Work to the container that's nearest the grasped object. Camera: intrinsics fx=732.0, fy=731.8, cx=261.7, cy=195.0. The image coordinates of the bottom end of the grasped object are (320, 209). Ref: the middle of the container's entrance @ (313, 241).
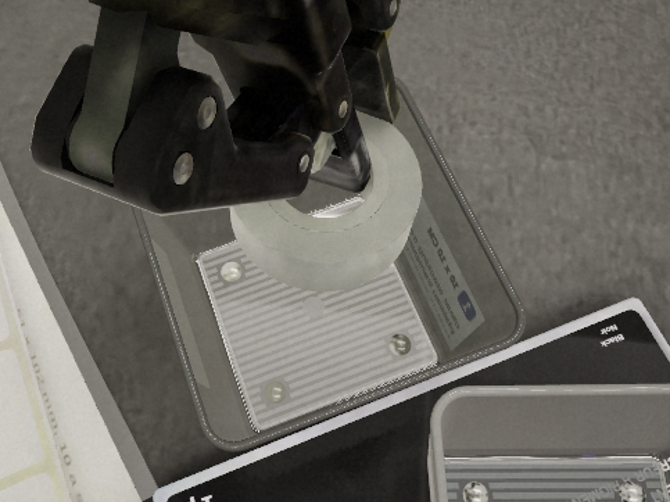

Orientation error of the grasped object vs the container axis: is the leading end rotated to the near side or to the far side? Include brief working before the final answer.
Leading end at (320, 209)
10 mm back along its center line: (322, 191)
If it were straight, that would be at (320, 195)
The difference has a component of 3.8 px to the far side
At about 3.17 px/mm, that's 3.8 / 3.17 = 1.2 mm
Its top leans asin(1.2 / 10) = 7° that way, so its leading end points to the near side
=> Near side
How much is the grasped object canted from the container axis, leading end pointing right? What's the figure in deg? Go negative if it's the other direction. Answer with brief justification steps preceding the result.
Leading end at (320, 209)
10 mm back along its center line: (322, 191)
If it were straight, that would be at (320, 195)
The difference has a component of 1.7 px right
At about 3.49 px/mm, that's 1.7 / 3.49 = 0.5 mm
Its top leans asin(0.5 / 10) = 3° that way, so its leading end points left
=> -3
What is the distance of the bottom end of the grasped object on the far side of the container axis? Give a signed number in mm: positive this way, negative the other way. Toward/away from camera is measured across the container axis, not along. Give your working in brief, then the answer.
Leading end at (320, 209), container at (313, 241)
Gap along the axis ≈ 9.3 mm
Pushed straight in, it lands at (320, 220)
Its miss has a component of 20.7 px to the far side
Scale that way ≈ 3.01 px/mm
Offset = 20.7 / 3.01 = 6.9 mm
=> 6.9
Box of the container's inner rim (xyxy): [124, 71, 529, 451]
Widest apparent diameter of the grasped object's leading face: 181 px
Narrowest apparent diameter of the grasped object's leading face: 155 px
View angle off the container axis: 21 degrees
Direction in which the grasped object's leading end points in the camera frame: [0.01, 0.52, 0.86]
